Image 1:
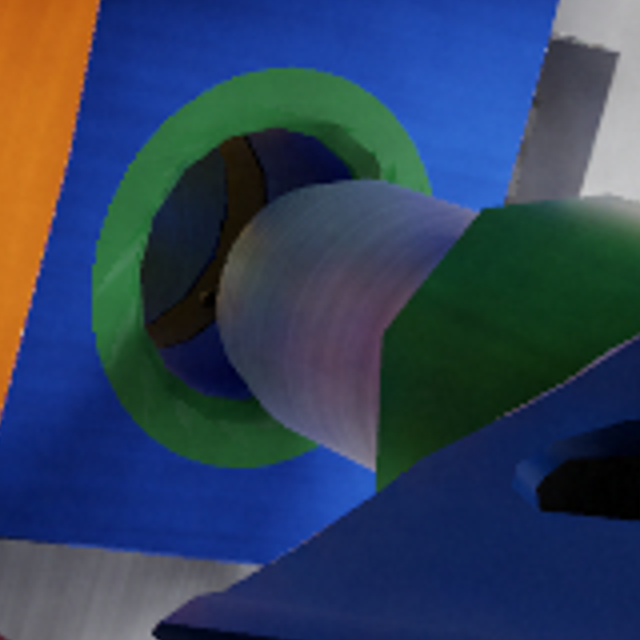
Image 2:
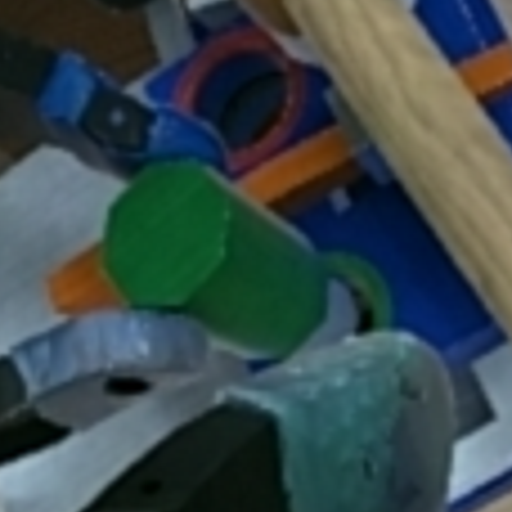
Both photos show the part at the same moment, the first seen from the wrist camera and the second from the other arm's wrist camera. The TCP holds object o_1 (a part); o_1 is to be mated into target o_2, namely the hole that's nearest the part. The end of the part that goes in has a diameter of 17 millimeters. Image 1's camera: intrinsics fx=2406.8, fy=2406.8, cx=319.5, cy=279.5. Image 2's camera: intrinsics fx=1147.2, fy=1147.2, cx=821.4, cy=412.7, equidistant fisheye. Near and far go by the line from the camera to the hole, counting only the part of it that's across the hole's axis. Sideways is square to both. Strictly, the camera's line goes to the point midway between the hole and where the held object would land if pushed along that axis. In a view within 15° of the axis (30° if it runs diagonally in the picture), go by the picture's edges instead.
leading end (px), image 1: (309, 292)
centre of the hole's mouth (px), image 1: (271, 271)
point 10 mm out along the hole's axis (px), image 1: (358, 306)
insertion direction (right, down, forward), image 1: [-0.56, -0.22, 0.80]
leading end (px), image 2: (324, 324)
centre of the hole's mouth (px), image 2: (328, 319)
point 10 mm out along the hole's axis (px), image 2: (309, 308)
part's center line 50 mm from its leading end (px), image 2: (204, 256)
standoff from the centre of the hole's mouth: 3 mm
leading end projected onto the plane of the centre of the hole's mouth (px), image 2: (329, 327)
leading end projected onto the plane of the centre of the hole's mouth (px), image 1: (287, 283)
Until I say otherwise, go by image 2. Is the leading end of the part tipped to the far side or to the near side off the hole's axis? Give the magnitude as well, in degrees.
near side, 0.6°
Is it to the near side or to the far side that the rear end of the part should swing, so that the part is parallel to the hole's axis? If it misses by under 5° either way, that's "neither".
neither
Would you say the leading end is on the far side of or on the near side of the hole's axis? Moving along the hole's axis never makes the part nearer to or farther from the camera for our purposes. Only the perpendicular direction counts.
near side
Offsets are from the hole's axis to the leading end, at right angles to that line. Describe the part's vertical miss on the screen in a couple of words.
Too far down
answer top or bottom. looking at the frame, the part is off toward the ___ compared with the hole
bottom
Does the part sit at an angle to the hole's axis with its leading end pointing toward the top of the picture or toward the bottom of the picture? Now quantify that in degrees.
down, 0.2°
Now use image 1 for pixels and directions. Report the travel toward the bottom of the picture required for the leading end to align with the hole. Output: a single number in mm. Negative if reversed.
0
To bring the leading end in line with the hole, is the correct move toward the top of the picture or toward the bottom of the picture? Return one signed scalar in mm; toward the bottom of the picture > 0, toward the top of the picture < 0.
0
